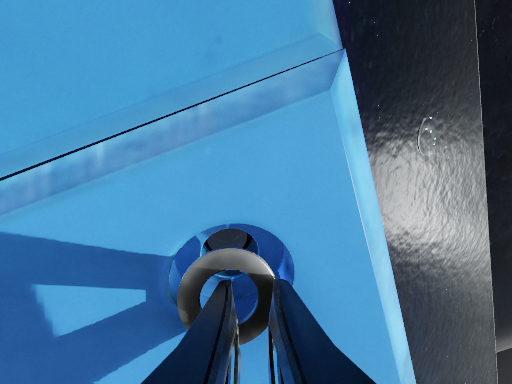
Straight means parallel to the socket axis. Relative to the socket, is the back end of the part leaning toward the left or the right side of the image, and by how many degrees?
Toward the right side, 3 degrees
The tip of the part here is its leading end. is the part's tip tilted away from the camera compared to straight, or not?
yes
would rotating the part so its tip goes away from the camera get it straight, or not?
no
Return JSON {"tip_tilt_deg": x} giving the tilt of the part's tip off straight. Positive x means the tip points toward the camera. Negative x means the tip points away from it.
{"tip_tilt_deg": -17}
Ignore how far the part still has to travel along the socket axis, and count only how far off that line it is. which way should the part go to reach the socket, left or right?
right
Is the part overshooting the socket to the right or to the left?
left
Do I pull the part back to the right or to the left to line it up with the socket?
right
